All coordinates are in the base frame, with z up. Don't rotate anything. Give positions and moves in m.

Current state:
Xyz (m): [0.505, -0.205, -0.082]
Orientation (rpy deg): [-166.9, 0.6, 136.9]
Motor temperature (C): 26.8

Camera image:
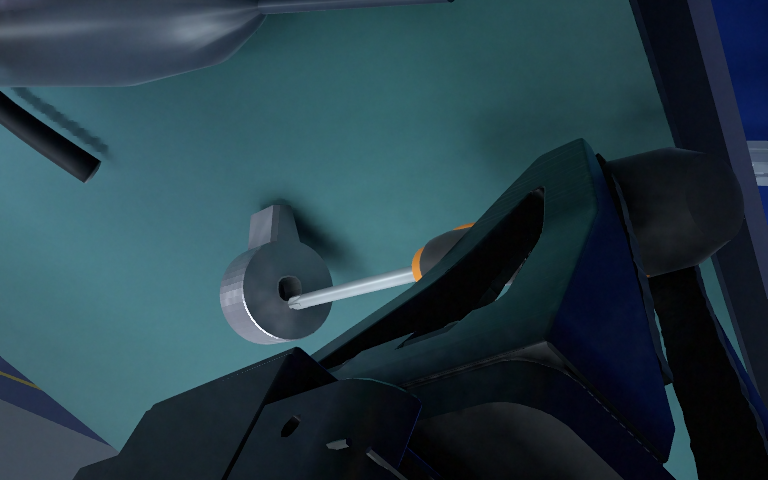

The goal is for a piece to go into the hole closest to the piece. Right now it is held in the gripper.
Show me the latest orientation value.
[-166.9, 0.6, 136.9]
